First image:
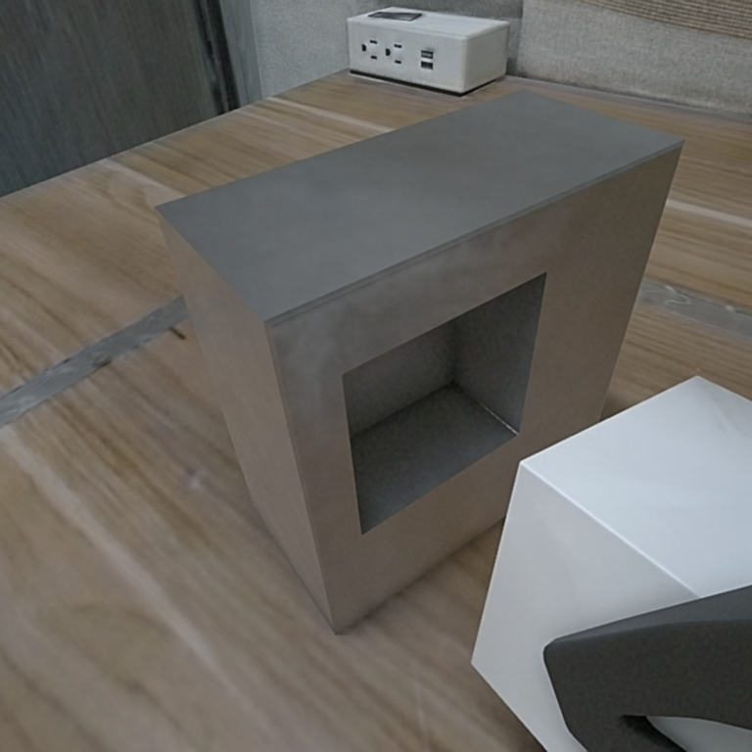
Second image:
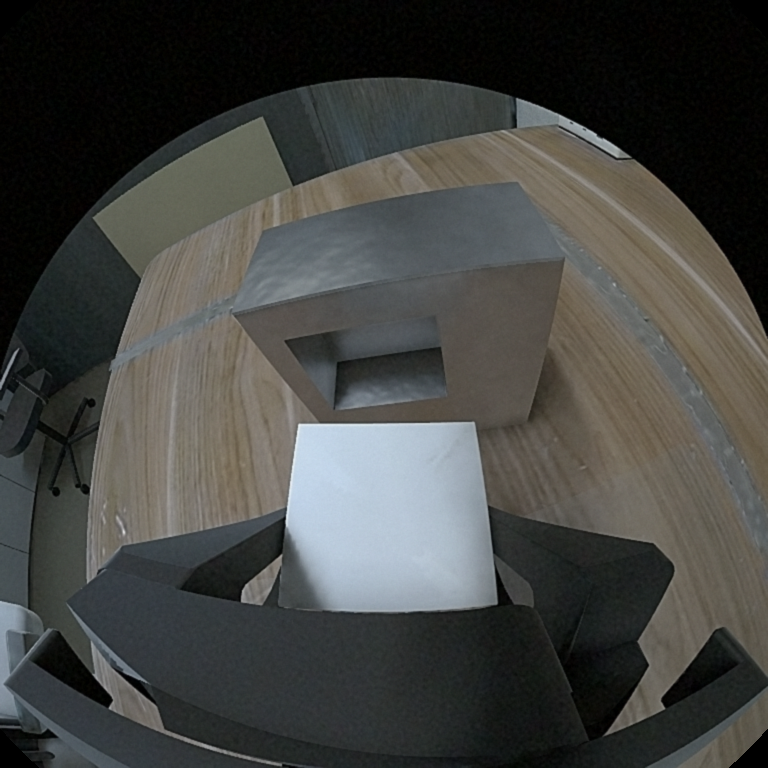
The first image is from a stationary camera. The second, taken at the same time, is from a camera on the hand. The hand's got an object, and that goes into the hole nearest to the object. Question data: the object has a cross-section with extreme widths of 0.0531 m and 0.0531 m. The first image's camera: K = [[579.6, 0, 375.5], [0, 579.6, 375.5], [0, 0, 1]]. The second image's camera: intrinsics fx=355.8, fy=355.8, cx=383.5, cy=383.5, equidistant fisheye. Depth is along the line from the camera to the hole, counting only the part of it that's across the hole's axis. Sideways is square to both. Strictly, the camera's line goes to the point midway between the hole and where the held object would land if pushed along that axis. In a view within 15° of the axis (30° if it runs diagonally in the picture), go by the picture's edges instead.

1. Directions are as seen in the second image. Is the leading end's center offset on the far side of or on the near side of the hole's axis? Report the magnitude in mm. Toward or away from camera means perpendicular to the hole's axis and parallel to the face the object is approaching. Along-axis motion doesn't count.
far side, 2.2 mm
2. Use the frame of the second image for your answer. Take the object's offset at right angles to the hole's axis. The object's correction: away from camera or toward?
Toward the camera.
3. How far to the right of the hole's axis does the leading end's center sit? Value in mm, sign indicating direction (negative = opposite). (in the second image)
4.2
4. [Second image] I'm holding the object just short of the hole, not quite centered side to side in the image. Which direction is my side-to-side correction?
Leftward.
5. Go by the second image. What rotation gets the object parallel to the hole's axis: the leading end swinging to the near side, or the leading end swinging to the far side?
near side
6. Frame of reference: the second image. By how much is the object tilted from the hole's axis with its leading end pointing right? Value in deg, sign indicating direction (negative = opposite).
1
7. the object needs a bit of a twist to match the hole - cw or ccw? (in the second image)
ccw
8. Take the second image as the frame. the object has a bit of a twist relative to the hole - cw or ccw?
cw
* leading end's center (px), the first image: [583, 518]
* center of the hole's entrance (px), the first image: [449, 410]
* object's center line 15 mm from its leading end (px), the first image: [649, 568]
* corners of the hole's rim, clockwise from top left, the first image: [341, 374], [547, 271], [519, 434], [361, 535]
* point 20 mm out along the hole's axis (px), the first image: [509, 463]
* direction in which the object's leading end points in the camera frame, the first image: [-0.58, -0.45, 0.68]
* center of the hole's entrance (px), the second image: [375, 371]
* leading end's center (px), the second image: [387, 461]
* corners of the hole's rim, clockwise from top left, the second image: [283, 340], [436, 314], [448, 396], [333, 410]
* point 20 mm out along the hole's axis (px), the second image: [375, 415]
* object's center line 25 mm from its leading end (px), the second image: [387, 529]
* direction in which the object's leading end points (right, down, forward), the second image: [0.00, -0.79, 0.62]
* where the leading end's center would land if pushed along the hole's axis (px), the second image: [385, 374]
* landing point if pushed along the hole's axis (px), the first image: [460, 412]
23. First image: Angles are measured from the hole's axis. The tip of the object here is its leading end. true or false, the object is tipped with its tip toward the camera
false
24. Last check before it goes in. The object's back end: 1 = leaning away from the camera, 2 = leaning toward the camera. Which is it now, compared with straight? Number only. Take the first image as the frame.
2
